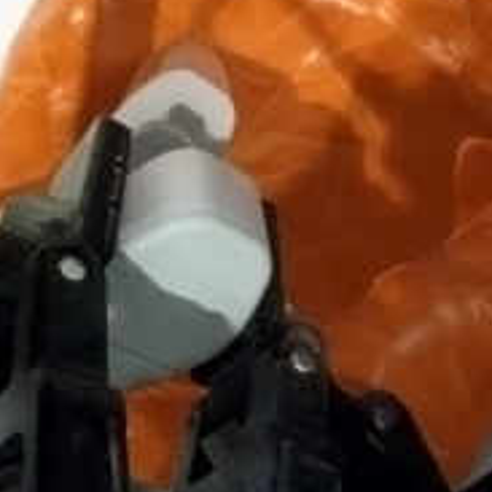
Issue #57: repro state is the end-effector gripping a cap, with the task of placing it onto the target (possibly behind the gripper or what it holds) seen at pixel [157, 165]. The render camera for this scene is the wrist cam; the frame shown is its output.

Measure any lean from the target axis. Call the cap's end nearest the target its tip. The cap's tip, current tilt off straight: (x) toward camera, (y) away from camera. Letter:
x

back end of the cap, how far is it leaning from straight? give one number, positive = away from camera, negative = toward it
+17.7°

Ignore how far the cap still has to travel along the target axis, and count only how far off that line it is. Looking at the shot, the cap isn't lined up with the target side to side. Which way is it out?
Right

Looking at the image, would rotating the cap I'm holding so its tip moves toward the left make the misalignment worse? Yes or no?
Yes

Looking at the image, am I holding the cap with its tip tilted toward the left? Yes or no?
Yes

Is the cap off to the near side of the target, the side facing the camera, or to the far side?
far

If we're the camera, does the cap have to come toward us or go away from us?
toward us
